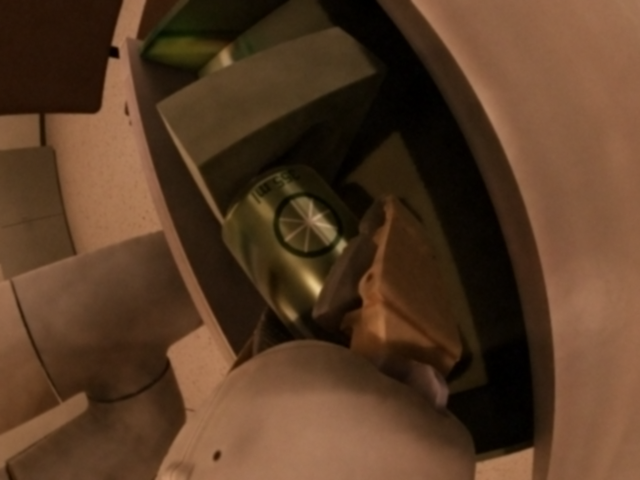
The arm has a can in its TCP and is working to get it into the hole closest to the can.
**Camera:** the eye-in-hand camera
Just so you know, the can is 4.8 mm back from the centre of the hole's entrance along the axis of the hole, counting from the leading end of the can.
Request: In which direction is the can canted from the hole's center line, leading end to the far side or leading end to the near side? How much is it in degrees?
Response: 6 deg to the far side
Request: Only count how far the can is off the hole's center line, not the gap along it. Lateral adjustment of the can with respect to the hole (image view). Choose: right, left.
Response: Right
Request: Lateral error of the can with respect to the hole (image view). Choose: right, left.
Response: Left
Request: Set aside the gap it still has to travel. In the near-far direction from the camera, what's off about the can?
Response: It's too near the camera.
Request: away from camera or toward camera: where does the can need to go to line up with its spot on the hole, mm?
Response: away from camera, 7 mm
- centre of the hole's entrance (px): [298, 161]
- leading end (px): [261, 196]
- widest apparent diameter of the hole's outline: 113 px
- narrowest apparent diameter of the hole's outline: 39 px
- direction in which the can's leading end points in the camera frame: [-0.63, -0.76, 0.18]
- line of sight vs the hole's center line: 70 deg
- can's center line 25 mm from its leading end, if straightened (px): [288, 229]
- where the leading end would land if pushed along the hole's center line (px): [257, 190]
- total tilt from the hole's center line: 6 deg
